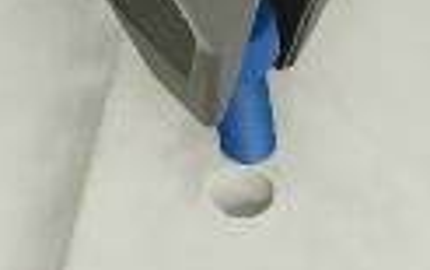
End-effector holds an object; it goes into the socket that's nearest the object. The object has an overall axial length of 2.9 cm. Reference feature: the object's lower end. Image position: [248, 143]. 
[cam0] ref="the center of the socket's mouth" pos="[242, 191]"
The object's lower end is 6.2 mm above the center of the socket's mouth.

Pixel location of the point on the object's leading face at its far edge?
[248, 121]
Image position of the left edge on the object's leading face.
[219, 145]
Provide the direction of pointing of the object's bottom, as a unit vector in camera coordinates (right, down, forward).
[0.19, 0.59, 0.79]
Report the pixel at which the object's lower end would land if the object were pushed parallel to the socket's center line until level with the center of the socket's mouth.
[248, 170]
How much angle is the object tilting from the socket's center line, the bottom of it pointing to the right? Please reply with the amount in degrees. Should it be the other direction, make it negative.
6
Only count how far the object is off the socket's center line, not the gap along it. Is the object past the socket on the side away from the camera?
Yes
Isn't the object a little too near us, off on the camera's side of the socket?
No
